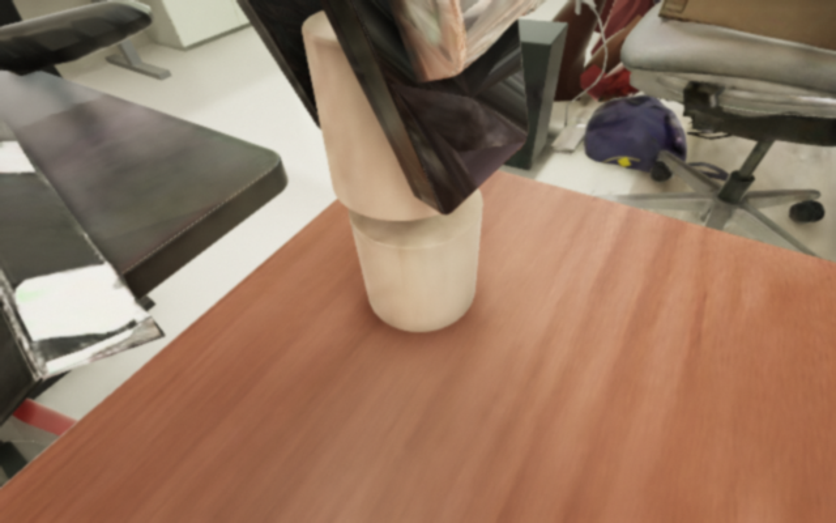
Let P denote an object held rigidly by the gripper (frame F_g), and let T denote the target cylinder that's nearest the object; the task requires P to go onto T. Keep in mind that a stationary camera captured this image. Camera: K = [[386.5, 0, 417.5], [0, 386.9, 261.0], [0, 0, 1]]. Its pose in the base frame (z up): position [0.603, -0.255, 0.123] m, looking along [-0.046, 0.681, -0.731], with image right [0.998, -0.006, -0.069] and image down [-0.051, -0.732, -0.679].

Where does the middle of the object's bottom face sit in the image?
[402, 178]

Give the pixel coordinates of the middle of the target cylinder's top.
[414, 200]

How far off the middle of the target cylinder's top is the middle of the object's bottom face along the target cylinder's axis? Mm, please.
4.3 mm

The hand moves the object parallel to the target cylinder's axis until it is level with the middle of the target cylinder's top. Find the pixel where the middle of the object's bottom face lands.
[404, 195]

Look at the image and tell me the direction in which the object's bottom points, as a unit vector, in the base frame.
[-0.05, -0.04, -1.00]

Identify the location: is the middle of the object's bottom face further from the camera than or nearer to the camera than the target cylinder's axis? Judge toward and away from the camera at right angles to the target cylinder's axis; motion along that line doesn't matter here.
further

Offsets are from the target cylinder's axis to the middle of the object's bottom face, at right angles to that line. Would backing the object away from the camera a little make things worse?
Yes

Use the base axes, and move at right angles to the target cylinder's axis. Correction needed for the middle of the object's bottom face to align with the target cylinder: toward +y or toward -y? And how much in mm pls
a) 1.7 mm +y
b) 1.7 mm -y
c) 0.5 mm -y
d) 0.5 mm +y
b

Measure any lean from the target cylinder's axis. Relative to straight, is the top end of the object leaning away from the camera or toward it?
It leans 2.2 degrees away from the camera.

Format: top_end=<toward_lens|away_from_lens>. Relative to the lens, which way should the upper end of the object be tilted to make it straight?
top_end=toward_lens

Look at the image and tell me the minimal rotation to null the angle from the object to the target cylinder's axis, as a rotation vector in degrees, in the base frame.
[2, -3, 0]

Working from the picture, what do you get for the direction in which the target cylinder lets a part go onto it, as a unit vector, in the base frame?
[0.00, 0.00, -1.00]

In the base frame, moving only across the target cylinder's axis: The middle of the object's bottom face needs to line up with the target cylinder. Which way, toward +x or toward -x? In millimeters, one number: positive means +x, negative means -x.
2.2

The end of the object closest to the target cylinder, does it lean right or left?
It leans left.

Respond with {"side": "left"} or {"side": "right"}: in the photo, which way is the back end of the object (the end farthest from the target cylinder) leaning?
{"side": "right"}
